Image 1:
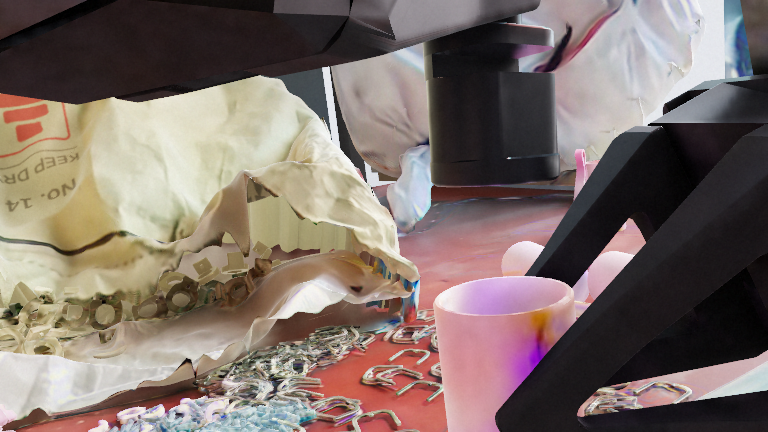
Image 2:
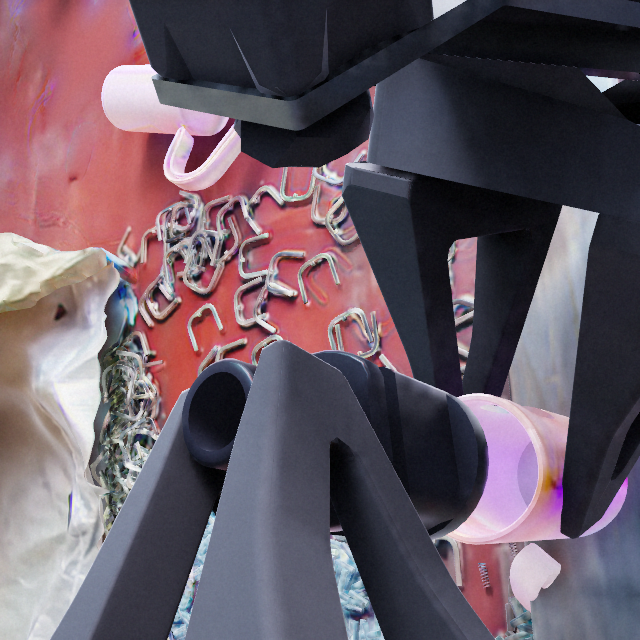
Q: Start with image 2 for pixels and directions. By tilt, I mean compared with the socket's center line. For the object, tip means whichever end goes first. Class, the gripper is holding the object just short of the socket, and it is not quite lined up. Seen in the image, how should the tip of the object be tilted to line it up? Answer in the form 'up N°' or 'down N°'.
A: up 4°

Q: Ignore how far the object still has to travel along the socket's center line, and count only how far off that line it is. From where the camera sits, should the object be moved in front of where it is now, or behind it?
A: behind

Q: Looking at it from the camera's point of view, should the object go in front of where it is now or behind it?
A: behind

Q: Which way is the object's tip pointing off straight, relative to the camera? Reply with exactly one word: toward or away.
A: toward
